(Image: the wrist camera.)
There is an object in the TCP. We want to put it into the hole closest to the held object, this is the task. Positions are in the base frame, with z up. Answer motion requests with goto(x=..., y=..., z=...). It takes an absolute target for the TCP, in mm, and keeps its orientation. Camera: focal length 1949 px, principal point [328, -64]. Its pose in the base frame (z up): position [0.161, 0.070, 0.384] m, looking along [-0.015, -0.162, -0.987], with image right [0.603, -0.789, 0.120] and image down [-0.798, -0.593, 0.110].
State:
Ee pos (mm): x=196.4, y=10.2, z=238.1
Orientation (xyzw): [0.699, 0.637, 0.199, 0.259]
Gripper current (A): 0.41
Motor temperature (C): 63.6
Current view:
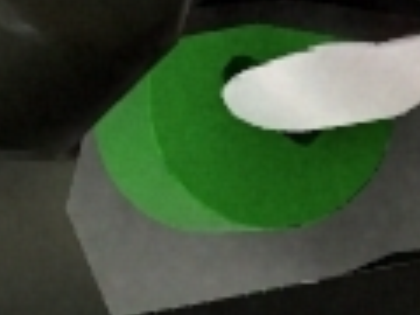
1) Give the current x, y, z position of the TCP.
x=196.4, y=10.2, z=238.1

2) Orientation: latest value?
[0.699, 0.637, 0.199, 0.259]
